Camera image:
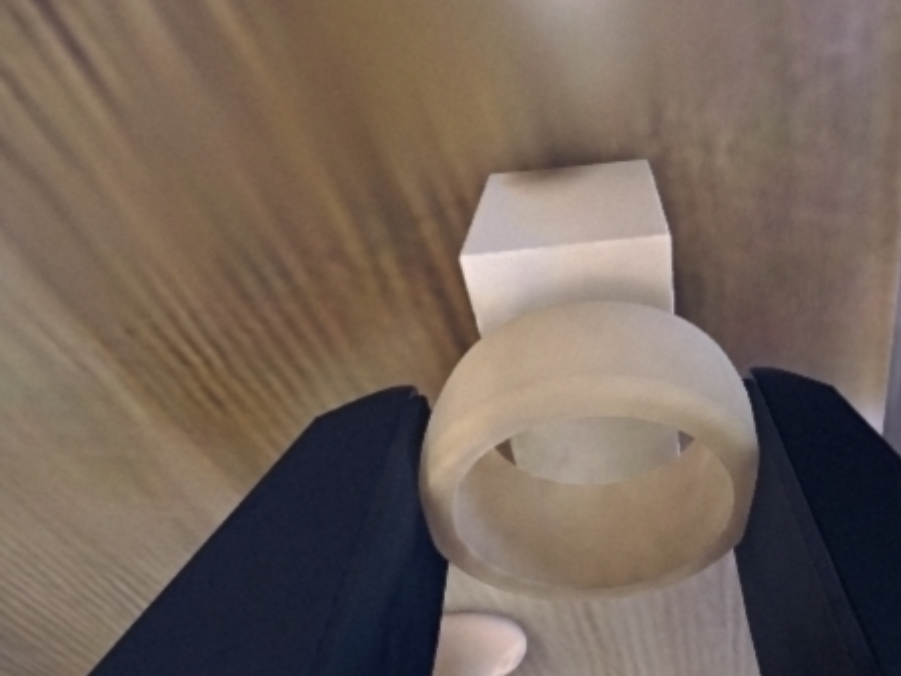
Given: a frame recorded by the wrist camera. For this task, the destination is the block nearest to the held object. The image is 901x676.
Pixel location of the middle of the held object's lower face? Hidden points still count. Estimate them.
(595, 410)
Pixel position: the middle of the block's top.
(589, 398)
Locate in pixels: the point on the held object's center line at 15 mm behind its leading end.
(596, 511)
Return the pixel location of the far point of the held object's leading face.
(597, 500)
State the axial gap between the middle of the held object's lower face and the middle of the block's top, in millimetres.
9.8 mm
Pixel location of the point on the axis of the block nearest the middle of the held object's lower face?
(590, 448)
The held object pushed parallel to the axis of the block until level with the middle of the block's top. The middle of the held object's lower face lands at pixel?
(593, 362)
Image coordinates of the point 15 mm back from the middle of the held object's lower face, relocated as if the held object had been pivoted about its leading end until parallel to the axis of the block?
(598, 511)
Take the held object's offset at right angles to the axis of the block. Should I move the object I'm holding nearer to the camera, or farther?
I should move it farther.
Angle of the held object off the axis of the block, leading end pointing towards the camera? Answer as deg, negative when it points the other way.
0
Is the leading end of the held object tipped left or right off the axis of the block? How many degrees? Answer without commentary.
right, 1°
